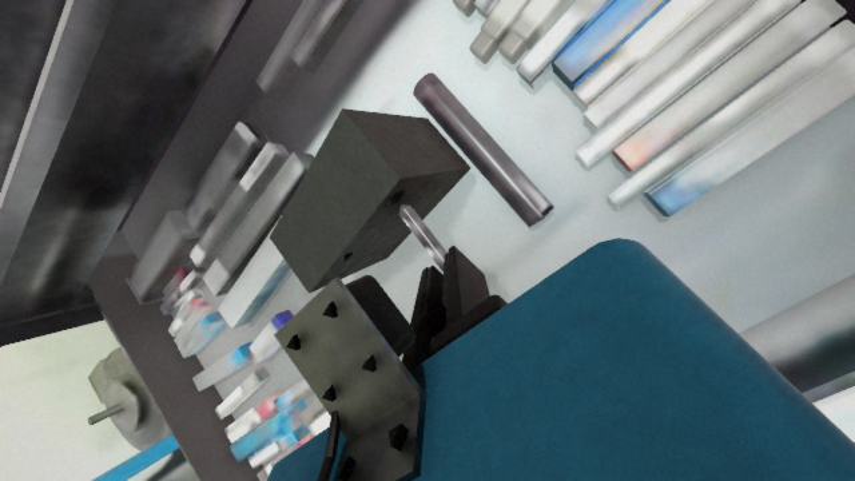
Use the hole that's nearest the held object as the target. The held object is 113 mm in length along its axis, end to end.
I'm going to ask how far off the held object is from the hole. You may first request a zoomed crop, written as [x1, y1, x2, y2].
[330, 140, 470, 280]
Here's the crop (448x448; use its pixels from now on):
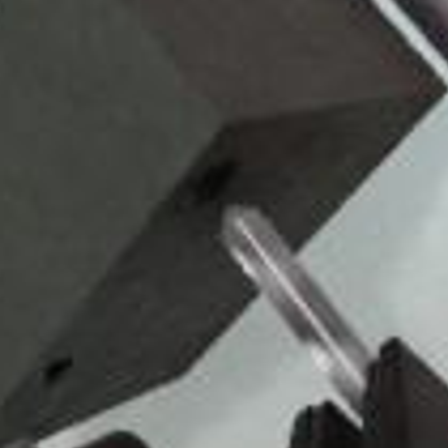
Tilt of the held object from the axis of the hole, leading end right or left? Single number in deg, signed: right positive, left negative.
1
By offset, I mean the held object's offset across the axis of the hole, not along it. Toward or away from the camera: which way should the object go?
Toward the camera
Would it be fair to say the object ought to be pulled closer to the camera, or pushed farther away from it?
pulled
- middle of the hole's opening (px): (210, 184)
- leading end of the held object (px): (227, 207)
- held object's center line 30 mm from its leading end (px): (334, 346)
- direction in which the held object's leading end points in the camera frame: [-0.60, -0.78, 0.16]
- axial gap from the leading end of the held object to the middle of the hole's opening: 2 mm
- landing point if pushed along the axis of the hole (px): (220, 199)
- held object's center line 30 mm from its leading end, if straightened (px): (337, 343)
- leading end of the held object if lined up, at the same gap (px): (217, 192)
